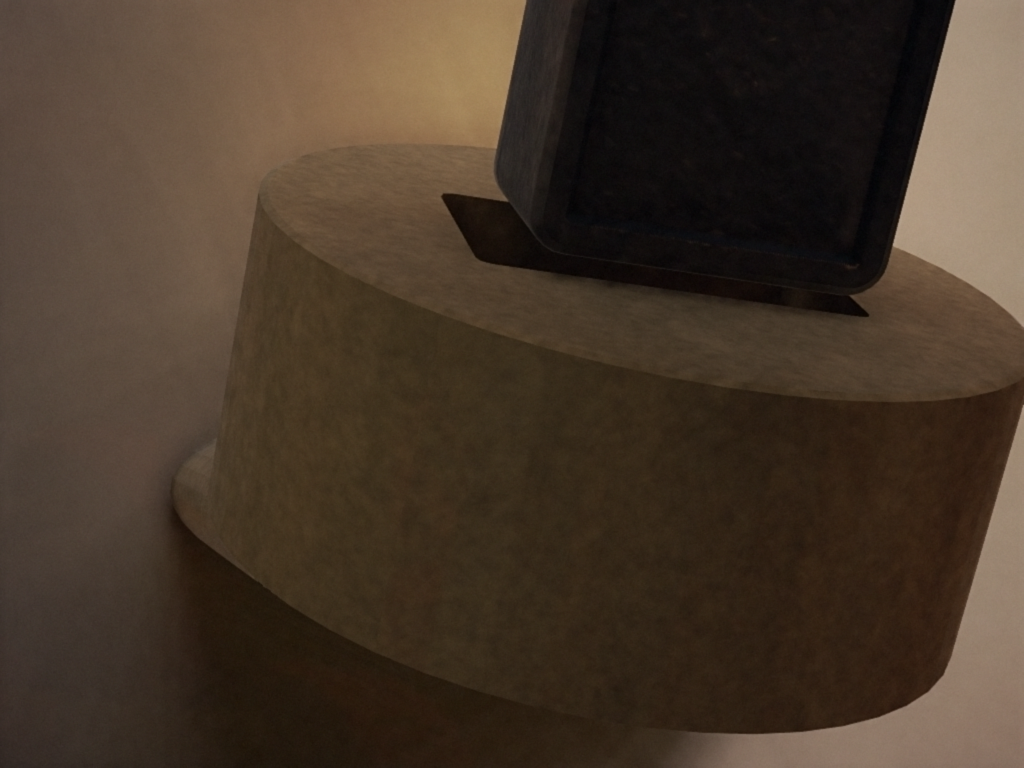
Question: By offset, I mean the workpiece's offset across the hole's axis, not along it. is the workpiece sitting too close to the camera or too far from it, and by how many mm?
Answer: too close to the camera, 4.0 mm

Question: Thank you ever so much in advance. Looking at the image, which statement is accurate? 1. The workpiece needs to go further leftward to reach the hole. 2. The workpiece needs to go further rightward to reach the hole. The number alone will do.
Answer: 1

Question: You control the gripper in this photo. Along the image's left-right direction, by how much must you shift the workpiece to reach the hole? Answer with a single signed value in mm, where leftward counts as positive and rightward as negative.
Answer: +3.8 mm

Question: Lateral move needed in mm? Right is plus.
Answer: -3.8 mm
